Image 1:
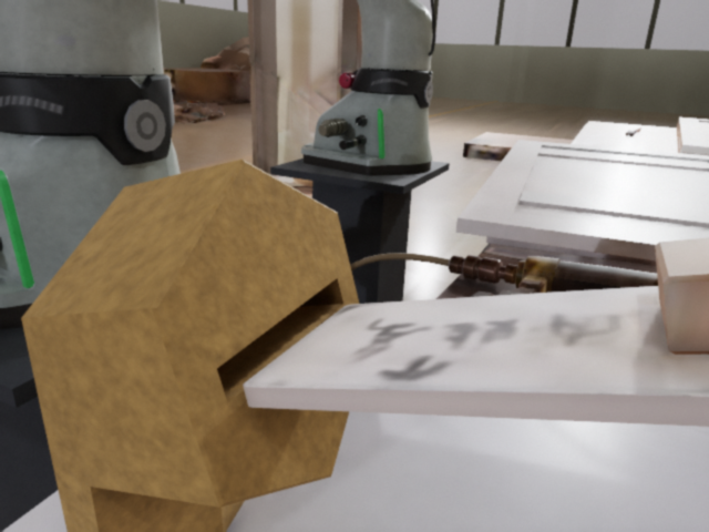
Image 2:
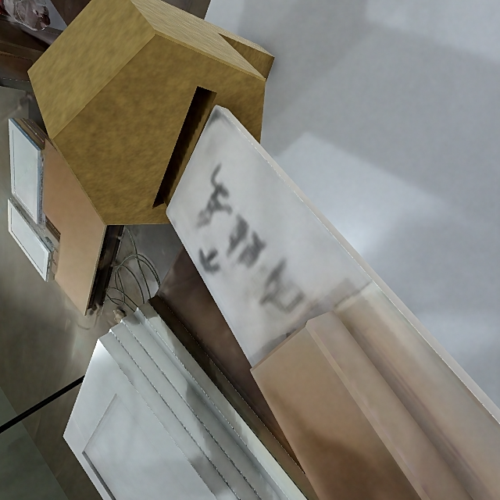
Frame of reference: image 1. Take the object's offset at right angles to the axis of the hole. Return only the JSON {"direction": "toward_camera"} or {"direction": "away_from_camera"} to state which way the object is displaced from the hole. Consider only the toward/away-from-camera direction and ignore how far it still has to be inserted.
{"direction": "away_from_camera"}
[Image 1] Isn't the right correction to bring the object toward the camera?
Yes
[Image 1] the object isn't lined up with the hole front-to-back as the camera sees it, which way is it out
back, away from the camera
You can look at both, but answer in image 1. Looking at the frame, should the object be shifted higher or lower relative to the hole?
Higher
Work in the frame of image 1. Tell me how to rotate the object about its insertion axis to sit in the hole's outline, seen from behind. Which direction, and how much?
Counterclockwise, 3 degrees
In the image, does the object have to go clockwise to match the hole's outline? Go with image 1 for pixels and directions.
No.
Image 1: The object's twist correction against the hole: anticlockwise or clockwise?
The twist correction is anticlockwise.
